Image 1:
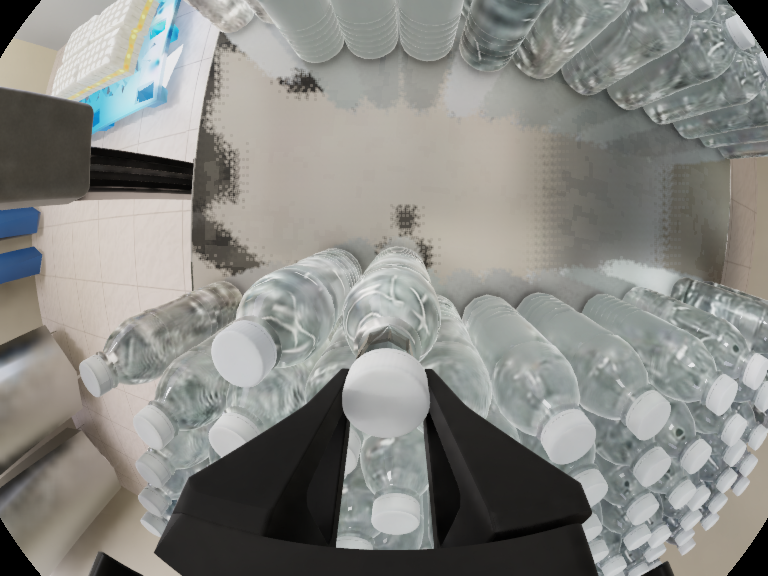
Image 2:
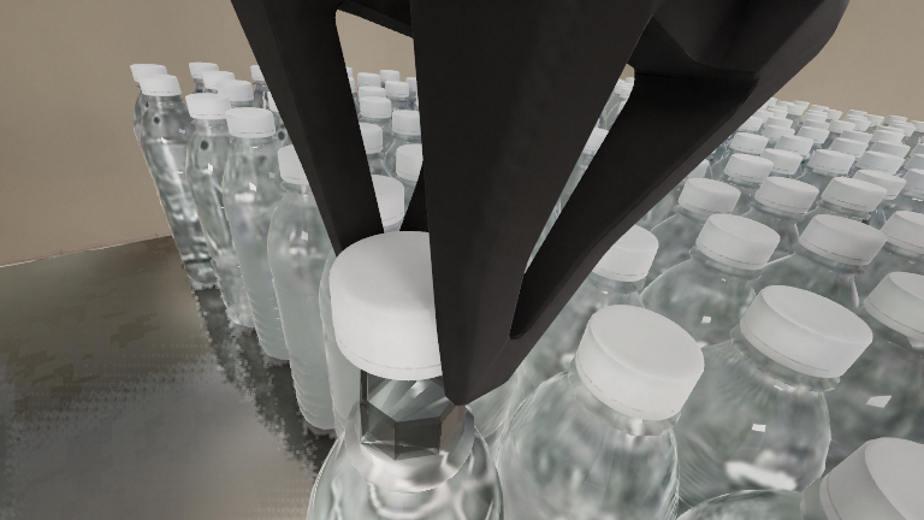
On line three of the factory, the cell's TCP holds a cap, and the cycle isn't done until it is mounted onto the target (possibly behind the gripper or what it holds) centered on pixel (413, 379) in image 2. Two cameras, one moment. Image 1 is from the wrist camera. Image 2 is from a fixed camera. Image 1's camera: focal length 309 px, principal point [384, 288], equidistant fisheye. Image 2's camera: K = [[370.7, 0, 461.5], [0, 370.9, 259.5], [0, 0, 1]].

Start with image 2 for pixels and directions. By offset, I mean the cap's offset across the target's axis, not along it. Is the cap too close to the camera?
No.
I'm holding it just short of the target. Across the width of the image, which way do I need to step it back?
To the right.
